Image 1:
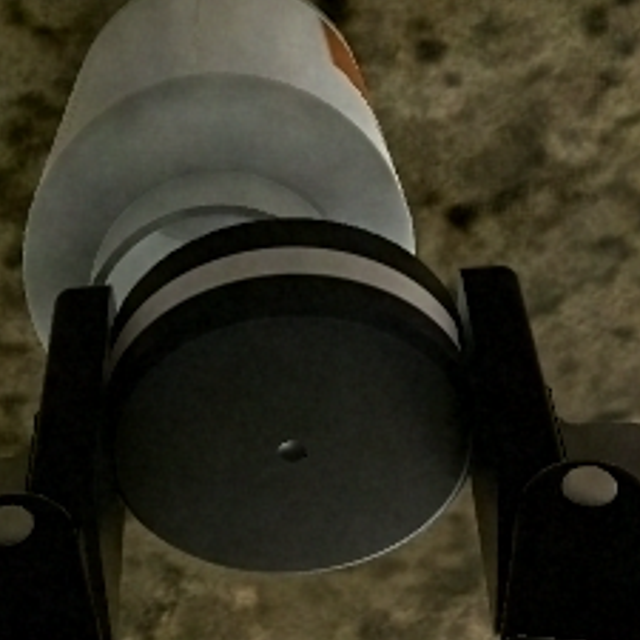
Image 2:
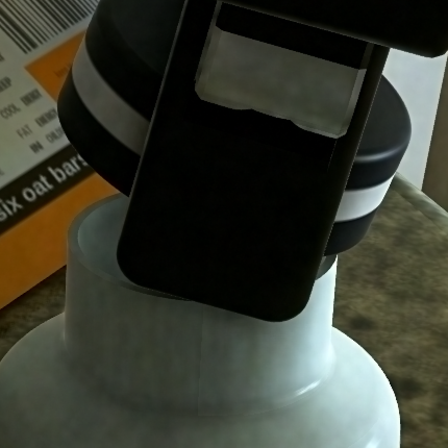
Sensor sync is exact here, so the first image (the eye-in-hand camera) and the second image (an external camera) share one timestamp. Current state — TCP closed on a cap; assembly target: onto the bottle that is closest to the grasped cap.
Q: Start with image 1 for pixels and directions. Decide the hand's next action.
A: Swing the cap's tail end 19.0° toward the viewer, pivoting on its leading end. Move the cap 0.7 cm to the left. Then slide it straight on.
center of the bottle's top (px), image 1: (219,336)
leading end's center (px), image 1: (286,358)
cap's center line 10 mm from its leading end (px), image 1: (290,421)
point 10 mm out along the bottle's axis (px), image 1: (219,370)
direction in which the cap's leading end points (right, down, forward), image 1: [-0.04, -0.58, 0.82]
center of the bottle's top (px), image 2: (203,240)
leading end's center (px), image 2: (214,163)
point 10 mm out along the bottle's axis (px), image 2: (207,162)
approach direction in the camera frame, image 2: [-0.10, 0.89, 0.44]
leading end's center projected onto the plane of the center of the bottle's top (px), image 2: (211,213)
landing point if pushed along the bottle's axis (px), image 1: (284,335)

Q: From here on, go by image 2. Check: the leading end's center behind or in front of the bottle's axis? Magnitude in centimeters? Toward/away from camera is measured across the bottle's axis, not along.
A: behind, 0.7 cm

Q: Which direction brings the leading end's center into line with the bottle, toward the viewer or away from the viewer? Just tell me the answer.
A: toward
